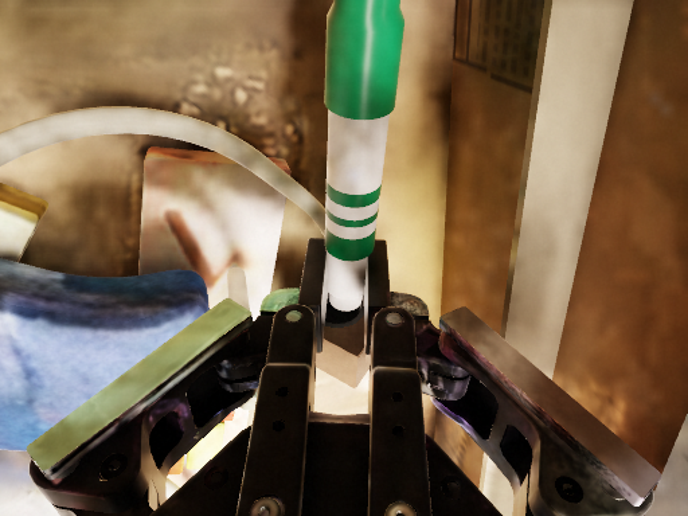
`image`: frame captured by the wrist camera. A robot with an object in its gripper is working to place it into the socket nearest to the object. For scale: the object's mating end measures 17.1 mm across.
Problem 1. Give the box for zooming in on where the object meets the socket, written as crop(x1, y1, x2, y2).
crop(270, 180, 470, 380)
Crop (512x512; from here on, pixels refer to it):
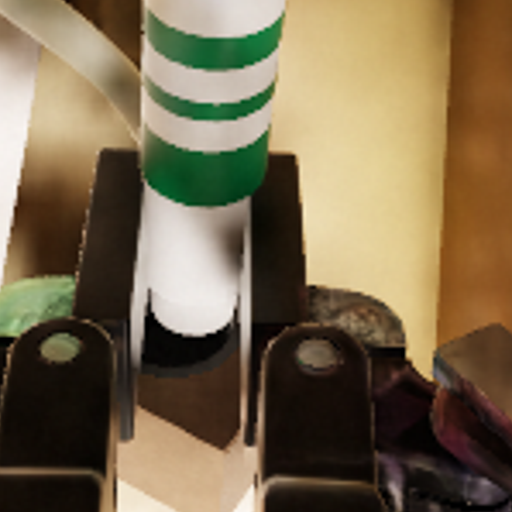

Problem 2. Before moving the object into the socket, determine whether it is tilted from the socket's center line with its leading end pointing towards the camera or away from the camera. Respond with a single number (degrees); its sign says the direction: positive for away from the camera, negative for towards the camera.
-1

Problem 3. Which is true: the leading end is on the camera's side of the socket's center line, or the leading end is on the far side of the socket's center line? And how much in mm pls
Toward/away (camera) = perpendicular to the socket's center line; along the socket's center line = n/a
Far side, 1.7 mm

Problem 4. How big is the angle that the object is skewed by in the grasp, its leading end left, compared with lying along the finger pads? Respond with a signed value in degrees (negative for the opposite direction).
+2
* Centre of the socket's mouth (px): (172, 318)
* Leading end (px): (192, 302)
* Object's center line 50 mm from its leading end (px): (211, 40)
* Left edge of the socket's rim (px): (110, 315)
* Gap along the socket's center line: 1.9 mm
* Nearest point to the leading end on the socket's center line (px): (172, 310)
